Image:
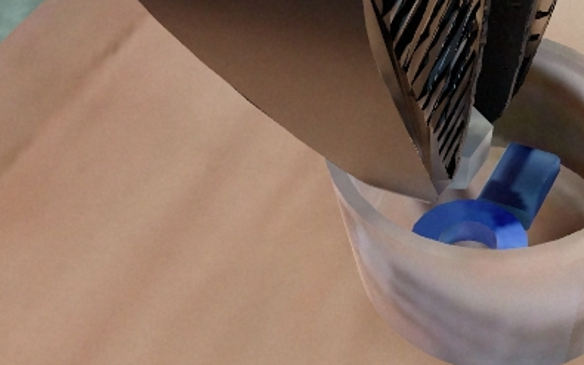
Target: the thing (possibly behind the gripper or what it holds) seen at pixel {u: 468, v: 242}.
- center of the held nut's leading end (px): [435, 155]
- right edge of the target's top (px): [528, 242]
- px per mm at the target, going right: 7.5
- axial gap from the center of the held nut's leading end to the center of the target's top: 19.8 mm
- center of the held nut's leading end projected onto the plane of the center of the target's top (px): [437, 263]
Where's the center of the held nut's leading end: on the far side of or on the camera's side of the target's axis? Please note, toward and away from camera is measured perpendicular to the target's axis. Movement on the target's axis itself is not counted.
camera's side
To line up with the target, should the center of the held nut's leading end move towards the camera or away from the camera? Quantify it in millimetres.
away, 3.7 mm
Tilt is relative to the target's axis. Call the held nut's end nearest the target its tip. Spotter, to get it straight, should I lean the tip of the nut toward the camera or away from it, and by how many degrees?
Away from the camera, 2°
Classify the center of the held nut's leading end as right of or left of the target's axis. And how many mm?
left, 4.1 mm
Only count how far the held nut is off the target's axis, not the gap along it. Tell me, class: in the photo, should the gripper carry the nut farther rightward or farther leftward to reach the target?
It should carry it farther rightward.
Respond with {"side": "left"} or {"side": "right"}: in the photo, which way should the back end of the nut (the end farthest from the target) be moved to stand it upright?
{"side": "left"}
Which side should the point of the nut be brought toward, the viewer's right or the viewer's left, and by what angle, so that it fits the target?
The viewer's right, 6°
